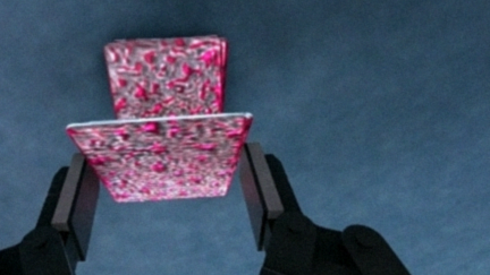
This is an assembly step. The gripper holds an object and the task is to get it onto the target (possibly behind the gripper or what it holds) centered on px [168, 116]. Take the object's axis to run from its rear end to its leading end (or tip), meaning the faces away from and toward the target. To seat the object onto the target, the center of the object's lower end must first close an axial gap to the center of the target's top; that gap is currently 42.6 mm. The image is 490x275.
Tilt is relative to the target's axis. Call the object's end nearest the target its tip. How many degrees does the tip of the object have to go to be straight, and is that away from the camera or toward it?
28°, away from the camera
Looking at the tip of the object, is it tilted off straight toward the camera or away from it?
Toward
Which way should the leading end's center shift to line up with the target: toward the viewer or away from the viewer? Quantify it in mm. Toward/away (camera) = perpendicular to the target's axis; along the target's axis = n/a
0.9 mm away
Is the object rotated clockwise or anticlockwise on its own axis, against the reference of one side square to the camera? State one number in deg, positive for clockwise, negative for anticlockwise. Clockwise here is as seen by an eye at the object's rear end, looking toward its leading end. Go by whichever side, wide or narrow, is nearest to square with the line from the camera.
-1
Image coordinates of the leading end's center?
(171, 164)
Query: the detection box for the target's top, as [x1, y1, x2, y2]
[101, 34, 222, 180]
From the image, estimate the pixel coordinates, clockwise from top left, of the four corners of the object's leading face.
(78, 121), (254, 111), (227, 190), (120, 196)
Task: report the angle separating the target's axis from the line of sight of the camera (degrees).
32
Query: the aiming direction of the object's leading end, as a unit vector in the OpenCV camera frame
[-0.05, -0.86, 0.50]
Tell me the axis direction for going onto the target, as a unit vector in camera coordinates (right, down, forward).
[-0.04, -0.52, 0.85]
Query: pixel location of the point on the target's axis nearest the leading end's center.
(171, 165)
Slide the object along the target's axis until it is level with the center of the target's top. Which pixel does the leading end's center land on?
(168, 114)
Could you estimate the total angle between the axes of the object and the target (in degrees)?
28
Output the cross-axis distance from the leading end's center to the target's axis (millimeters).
0.9
